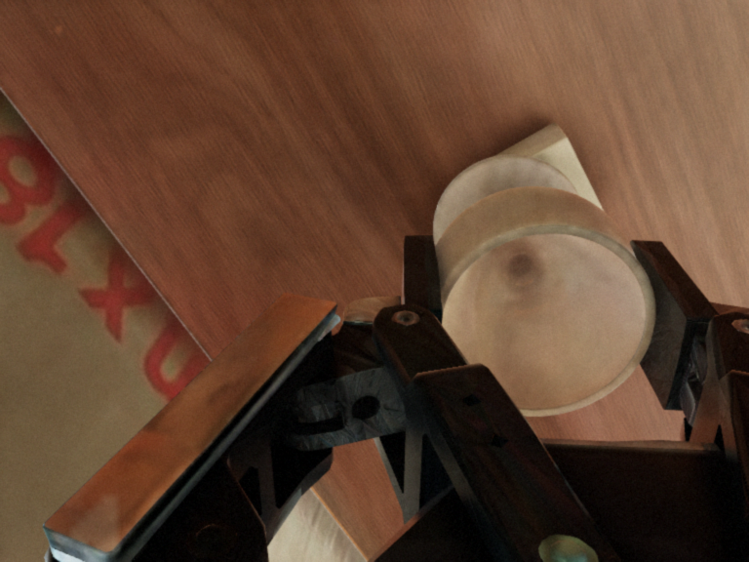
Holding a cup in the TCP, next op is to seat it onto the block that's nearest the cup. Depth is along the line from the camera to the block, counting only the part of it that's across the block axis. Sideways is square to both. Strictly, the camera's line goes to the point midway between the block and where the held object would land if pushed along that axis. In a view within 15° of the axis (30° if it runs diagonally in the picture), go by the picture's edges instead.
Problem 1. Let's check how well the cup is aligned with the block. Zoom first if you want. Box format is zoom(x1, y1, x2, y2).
zoom(270, 40, 660, 430)
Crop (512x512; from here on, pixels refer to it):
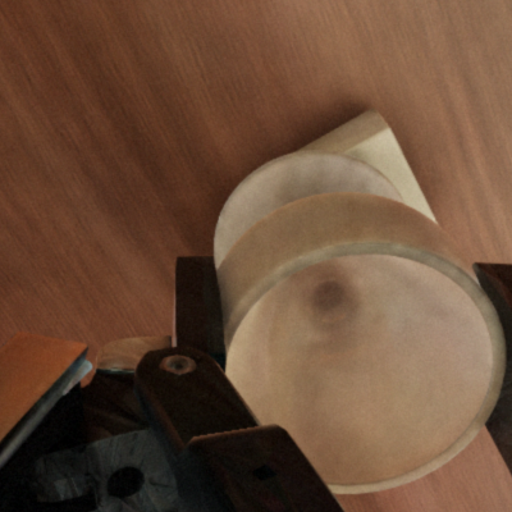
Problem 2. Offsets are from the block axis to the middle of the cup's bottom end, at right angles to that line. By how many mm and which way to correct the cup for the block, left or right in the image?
10.9 mm right
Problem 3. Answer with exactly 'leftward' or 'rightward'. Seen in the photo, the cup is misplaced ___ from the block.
leftward
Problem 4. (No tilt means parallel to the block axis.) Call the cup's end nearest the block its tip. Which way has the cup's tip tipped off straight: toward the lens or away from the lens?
Away from the lens, by 4°.
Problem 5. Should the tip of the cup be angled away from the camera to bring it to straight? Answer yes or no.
no
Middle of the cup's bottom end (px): (310, 242)
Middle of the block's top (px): (356, 216)
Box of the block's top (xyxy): [264, 125, 445, 299]
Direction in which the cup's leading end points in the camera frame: [0.04, -0.45, 0.89]
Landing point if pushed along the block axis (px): (307, 235)
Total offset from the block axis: 11.0 mm
